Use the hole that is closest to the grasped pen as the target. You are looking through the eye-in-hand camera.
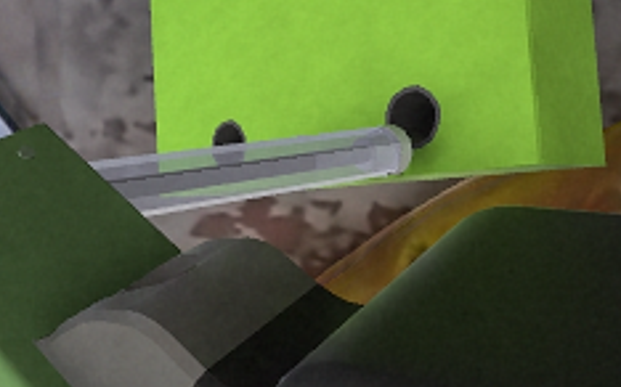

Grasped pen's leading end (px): (394, 149)
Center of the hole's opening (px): (412, 117)
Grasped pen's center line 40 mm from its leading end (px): (185, 180)
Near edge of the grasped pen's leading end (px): (415, 151)
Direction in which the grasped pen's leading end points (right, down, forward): [0.83, -0.11, 0.55]
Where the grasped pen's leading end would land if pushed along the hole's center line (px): (413, 149)
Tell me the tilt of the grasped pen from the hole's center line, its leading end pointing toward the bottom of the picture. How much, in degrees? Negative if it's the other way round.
-7
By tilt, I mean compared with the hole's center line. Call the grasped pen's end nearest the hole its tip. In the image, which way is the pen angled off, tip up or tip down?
Tip up
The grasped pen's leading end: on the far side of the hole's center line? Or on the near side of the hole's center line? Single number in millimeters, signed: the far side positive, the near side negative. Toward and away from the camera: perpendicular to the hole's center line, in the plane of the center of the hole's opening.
-0.7
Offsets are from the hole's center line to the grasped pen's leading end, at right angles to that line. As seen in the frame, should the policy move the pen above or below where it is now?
Above
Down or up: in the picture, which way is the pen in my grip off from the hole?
down
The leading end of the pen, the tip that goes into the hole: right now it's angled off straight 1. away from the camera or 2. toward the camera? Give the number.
2
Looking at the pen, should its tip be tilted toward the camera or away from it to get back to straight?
away
